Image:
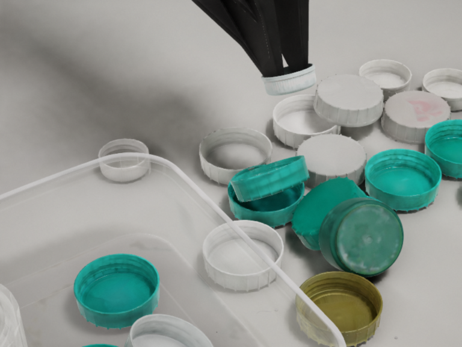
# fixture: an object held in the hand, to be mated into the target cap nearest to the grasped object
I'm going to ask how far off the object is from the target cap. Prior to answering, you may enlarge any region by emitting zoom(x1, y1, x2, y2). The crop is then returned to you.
zoom(190, 30, 460, 300)
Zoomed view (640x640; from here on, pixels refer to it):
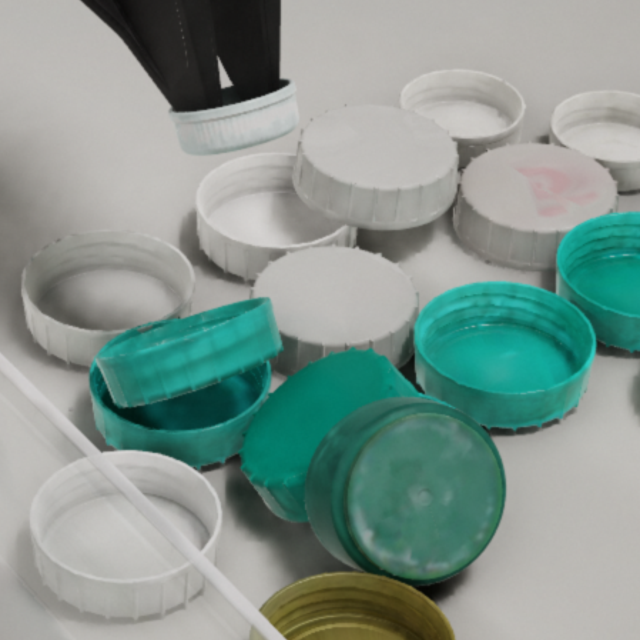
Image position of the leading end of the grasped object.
[241, 140]
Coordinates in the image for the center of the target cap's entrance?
[182, 327]
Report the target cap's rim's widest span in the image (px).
176
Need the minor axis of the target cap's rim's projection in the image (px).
17
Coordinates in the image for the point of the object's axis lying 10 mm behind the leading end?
[230, 95]
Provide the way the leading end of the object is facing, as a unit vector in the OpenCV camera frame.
[0.24, 0.94, 0.23]
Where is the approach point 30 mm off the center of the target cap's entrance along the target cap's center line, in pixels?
[138, 198]
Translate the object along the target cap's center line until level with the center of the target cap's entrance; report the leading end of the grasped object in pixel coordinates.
[292, 292]
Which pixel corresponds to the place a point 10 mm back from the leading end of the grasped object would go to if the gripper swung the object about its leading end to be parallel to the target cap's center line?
[226, 96]
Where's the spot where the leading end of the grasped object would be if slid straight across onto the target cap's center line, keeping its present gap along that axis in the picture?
[131, 177]
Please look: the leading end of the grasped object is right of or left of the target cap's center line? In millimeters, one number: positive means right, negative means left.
25.2
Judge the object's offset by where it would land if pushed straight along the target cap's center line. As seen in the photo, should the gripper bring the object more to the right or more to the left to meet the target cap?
It should bring it more to the left.
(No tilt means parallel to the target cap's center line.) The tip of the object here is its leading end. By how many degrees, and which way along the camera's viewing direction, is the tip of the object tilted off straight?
8° away from the camera
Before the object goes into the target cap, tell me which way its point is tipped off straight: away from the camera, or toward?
Away
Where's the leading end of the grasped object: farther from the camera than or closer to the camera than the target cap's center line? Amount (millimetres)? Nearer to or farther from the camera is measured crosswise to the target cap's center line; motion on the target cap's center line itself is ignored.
Can't tell exactly from this view: somewhere between 15.0 mm closer and 1.0 mm closer. I'd look again from closer, or from another side.
